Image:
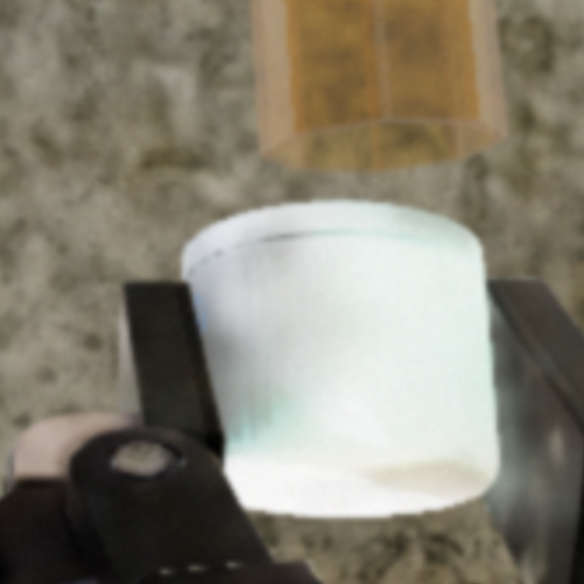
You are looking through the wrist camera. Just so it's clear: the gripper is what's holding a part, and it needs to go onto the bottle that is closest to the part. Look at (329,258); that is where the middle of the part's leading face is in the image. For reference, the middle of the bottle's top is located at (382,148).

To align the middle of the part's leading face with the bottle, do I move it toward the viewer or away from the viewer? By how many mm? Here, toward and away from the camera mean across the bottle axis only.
4 mm away

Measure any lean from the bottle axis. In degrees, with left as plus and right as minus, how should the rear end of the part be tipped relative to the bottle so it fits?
-3°

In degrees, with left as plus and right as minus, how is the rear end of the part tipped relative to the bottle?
+3°

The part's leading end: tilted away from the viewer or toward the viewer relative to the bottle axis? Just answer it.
Away

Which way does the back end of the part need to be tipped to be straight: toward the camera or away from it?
The back end needs to be tipped away from the camera.

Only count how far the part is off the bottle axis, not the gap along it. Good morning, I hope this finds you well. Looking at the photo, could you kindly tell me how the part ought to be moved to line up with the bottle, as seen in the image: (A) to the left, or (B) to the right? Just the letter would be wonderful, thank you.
B

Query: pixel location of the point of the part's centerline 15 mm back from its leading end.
(332,392)

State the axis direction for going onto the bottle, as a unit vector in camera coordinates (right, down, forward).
[-0.04, -0.98, 0.21]

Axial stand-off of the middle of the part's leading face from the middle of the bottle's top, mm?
12 mm

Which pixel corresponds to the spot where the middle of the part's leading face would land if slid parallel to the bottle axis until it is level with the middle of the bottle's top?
(320,146)
